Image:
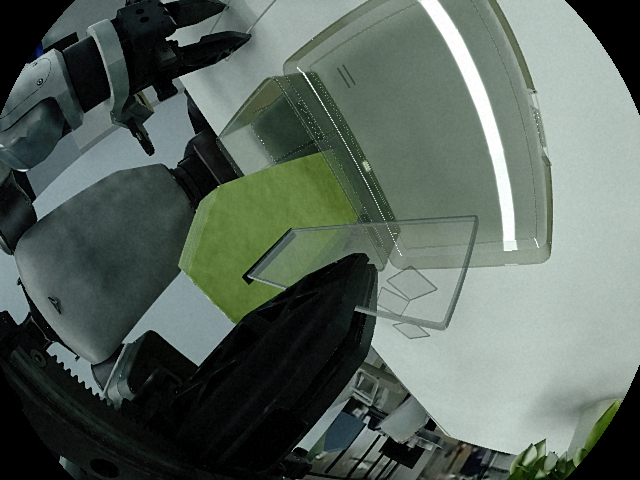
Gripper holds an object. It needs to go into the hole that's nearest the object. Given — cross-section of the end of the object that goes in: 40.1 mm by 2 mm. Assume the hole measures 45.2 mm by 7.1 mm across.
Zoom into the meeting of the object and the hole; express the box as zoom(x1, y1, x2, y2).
zoom(150, 20, 540, 410)
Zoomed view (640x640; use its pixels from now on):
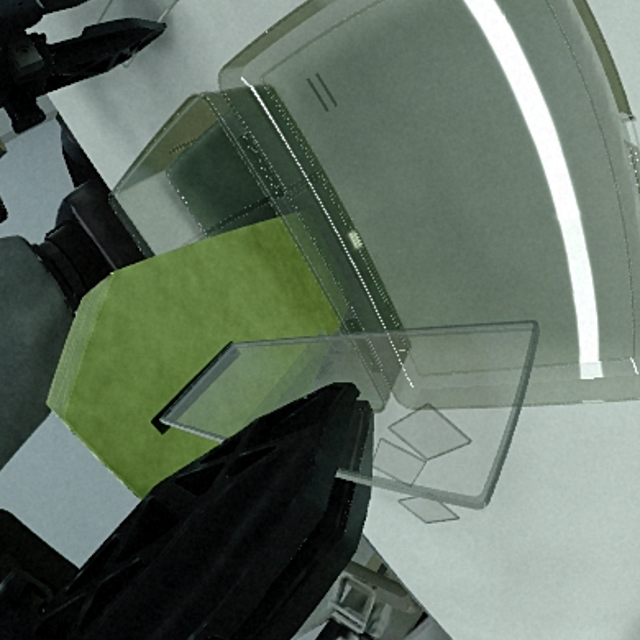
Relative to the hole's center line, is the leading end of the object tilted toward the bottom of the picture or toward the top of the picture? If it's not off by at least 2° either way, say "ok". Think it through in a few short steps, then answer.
Leading end at [197, 381]
50 mm back along its center line: [286, 387]
If it were straight, that would be at [289, 387]
The difference has a component of 0.5 px toward the bottom of the picture
At about 3.88 px/mm, that's 0.5 / 3.88 = 0.1 mm
Its rear end leans asin(0.1 / 50) = 0° that way
Answer: ok
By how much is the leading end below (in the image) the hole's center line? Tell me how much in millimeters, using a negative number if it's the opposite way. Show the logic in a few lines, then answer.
Leading end at [197, 381], hole at [198, 385]
Gap along the axis ≈ 3.0 mm
Pushed straight in, it lands at [194, 380]
Its miss has a component of 4.5 px toward the top of the picture
Scale that way ≈ 2.7 px/mm
Offset = 4.5 / 2.7 = 1.7 mm
Answer: -1.7
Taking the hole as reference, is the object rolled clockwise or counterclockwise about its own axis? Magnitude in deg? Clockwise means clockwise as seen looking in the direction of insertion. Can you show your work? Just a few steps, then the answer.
Across its leading end, its midline runs from [160, 421] to [232, 344]
Matched to the hole, that would run from [159, 419] to [233, 346]
So it's rolled about 2° counterclockwise
Answer: counterclockwise, 2°
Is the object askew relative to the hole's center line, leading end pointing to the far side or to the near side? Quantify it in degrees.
far side, 1°
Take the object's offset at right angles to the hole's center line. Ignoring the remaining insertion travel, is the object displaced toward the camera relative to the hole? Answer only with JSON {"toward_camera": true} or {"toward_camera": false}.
{"toward_camera": true}
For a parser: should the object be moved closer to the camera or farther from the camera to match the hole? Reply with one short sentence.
It should be moved farther from the camera.
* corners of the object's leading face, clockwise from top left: [230, 342], [233, 346], [162, 422], [158, 419]
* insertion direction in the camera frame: [-0.64, 0.01, 0.77]
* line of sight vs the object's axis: 27°
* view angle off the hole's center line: 28°
